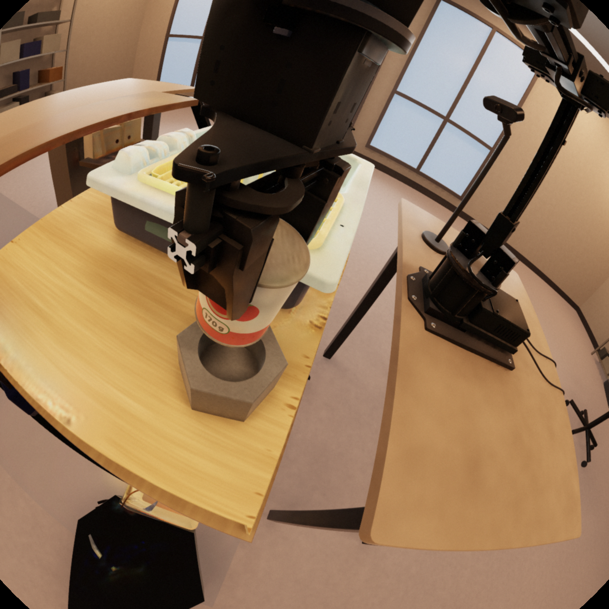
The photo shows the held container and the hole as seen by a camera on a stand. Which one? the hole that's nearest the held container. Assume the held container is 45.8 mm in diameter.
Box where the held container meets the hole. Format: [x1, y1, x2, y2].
[160, 200, 330, 370]
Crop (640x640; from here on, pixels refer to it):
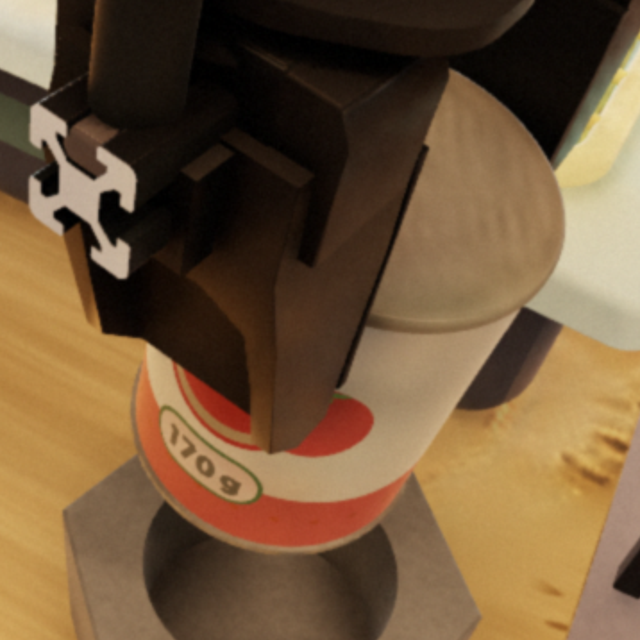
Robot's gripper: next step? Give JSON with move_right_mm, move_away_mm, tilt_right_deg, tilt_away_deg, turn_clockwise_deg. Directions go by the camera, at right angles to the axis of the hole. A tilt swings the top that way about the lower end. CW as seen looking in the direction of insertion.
{"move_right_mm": 4.8, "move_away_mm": -3.0, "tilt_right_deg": -6, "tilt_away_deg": 6, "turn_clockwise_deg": 0}
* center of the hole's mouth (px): (271, 565)
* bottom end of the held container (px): (274, 422)
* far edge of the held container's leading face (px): (303, 312)
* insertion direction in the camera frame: [-0.32, 0.63, 0.70]
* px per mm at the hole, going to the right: 5.5
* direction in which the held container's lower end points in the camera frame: [-0.41, 0.53, 0.74]
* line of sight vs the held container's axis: 33.6 degrees
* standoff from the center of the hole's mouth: 37.0 mm
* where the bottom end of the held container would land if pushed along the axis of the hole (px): (249, 546)
